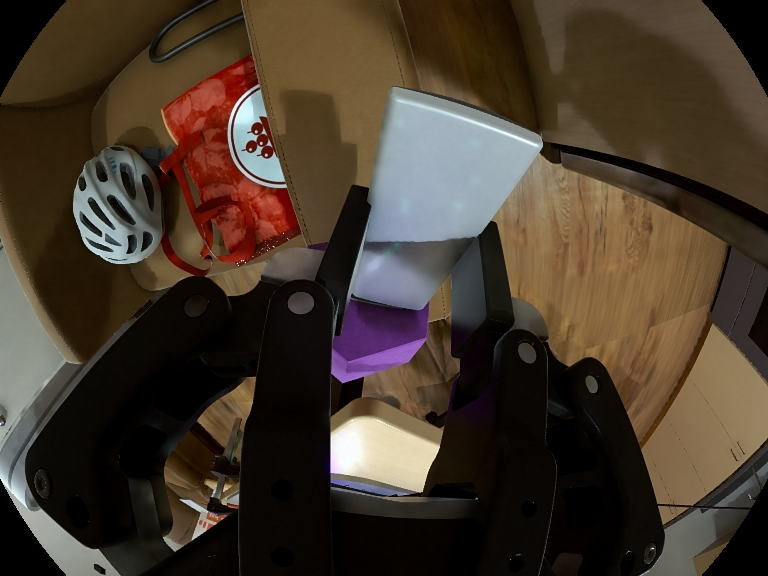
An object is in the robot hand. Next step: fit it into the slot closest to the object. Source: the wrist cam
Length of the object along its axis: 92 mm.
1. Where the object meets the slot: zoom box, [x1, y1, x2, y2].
[250, 40, 590, 380]
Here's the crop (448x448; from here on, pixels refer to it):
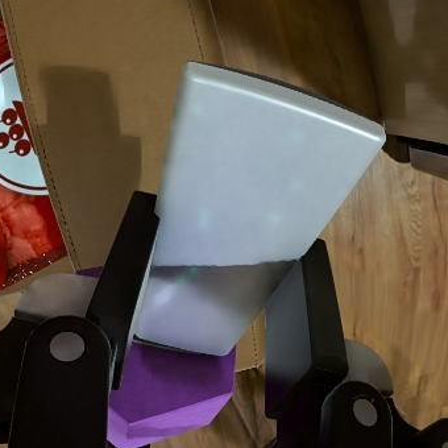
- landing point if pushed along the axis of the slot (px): (181,341)
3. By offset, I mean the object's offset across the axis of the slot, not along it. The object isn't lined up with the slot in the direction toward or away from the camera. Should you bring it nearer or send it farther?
Farther
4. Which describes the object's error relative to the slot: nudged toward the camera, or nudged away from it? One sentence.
It's nudged toward the camera.
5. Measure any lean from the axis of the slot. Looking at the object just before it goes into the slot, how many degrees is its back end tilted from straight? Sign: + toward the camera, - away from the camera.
+9.0°
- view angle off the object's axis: 25.0 degrees
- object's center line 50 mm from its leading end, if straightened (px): (225,228)
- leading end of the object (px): (182,339)
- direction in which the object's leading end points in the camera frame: [-0.16, 0.41, 0.90]
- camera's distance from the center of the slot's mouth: 13.1 cm
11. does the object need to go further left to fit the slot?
yes
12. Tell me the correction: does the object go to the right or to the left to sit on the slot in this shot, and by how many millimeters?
To the left, 11.7 millimeters
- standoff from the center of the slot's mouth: 0.11 cm
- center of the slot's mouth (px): (149,327)
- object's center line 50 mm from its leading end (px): (221,252)
